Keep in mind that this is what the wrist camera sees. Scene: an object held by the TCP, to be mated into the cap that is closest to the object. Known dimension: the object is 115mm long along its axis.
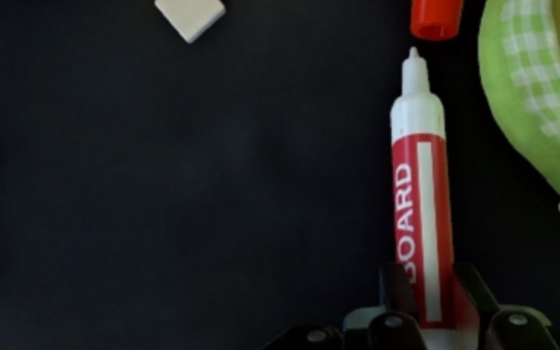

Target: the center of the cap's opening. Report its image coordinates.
[433, 31]
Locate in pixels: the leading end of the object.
[413, 48]
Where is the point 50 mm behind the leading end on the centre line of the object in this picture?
[420, 178]
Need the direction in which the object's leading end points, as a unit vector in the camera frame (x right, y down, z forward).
[-0.01, -0.97, 0.24]
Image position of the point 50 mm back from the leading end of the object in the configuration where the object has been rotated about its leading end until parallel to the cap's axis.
[397, 188]
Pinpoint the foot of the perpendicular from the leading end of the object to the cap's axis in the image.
[432, 45]
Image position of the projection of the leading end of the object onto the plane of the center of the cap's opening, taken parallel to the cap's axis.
[414, 35]
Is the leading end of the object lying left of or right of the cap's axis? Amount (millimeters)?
Left, 6.4 mm
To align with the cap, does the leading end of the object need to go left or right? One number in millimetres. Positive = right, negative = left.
6.4
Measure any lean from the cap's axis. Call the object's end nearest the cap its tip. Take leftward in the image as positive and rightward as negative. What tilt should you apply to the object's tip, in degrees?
-9°
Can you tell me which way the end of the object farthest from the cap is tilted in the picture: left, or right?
Right
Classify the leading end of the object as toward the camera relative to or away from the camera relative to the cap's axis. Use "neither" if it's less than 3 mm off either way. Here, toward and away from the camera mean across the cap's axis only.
Away
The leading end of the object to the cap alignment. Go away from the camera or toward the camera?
Toward
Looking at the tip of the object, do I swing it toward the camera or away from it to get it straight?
Toward
